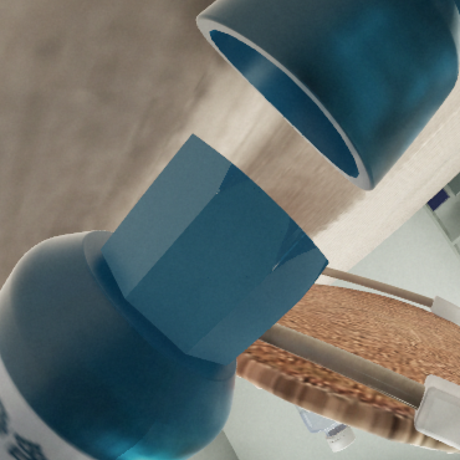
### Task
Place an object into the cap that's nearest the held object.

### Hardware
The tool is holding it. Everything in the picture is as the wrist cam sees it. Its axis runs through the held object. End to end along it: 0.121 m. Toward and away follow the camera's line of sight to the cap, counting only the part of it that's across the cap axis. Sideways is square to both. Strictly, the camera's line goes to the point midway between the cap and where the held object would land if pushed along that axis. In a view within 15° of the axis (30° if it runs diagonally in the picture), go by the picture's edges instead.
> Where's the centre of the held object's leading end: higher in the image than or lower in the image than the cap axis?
lower
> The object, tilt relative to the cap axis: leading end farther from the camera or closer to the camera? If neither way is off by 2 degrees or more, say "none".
farther
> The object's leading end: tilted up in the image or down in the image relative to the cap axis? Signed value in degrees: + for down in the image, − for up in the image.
-4.6
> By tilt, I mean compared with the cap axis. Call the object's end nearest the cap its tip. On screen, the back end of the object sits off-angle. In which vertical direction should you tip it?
Up
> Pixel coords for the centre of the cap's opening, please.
(286, 101)
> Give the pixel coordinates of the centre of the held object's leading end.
(263, 194)
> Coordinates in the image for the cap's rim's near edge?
(294, 81)
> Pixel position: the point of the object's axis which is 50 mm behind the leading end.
(59, 408)
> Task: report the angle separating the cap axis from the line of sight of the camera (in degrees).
80.3 degrees
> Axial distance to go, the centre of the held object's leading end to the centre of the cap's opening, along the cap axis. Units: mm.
11 mm
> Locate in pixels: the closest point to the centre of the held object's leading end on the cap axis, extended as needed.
(229, 157)
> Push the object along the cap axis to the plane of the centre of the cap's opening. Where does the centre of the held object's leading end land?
(324, 138)
